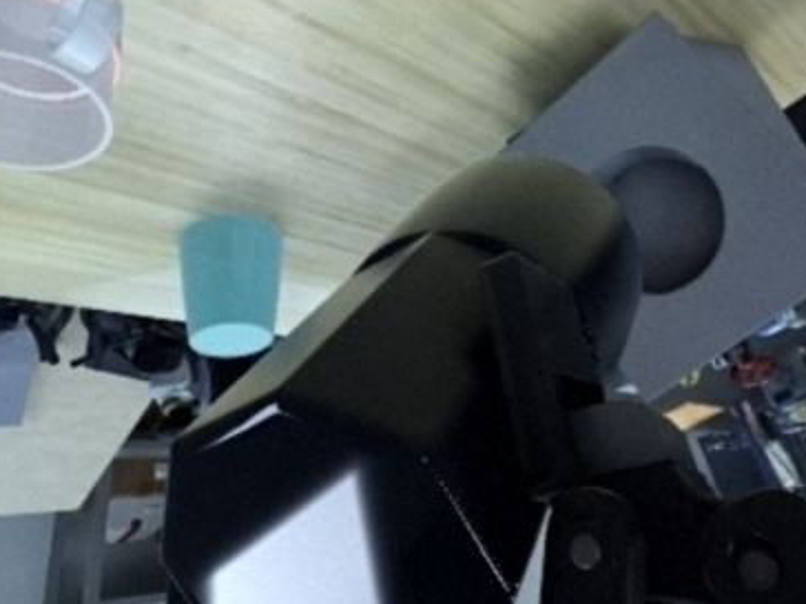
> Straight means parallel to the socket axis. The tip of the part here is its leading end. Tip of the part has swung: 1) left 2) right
1
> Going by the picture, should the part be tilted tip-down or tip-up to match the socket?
tip-down
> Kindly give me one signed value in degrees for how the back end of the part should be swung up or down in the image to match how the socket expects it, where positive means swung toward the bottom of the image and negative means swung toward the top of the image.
-19°
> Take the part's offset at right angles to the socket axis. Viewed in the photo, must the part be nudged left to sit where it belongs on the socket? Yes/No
No
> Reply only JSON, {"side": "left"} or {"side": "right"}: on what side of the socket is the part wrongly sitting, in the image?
{"side": "left"}
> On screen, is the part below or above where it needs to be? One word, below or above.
below
